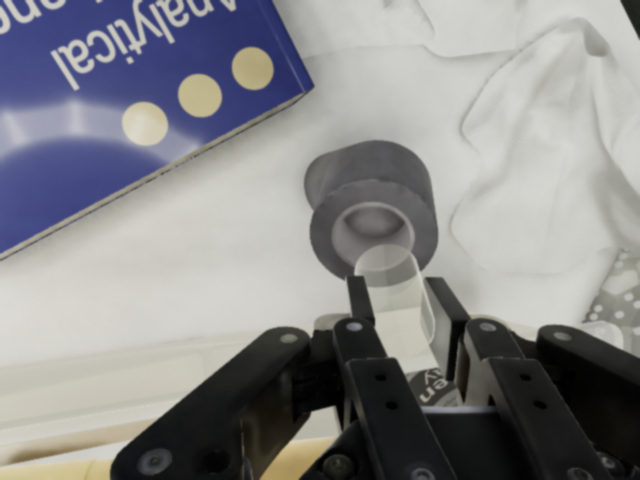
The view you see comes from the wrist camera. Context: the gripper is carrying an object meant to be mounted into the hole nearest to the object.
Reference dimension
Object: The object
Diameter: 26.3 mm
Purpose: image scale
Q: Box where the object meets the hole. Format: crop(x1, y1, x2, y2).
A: crop(250, 150, 500, 400)
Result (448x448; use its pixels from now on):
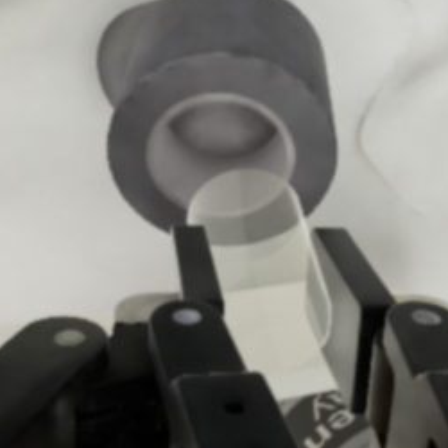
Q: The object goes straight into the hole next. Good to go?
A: Not yet. Swing the object's tail end 8° left and 3° to the far side, pivoting on its leading end. Shift the object 6 mm left and 14 mm to the near side. Then push it straight in.
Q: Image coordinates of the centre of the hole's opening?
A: [219, 158]
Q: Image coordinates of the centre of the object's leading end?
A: [243, 217]
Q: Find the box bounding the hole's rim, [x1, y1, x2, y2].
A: [153, 100, 286, 211]
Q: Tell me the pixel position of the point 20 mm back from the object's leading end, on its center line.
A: [256, 270]
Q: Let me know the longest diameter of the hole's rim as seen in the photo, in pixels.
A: 134
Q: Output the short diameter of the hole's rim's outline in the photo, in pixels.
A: 111
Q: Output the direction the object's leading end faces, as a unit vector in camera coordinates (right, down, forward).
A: [0.00, -0.50, 0.86]
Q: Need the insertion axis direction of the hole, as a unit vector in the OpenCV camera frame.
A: [0.14, -0.54, 0.83]
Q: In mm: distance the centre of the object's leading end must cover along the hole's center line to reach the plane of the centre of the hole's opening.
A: 3 mm
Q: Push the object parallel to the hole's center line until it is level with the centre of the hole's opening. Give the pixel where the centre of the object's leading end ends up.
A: [244, 208]
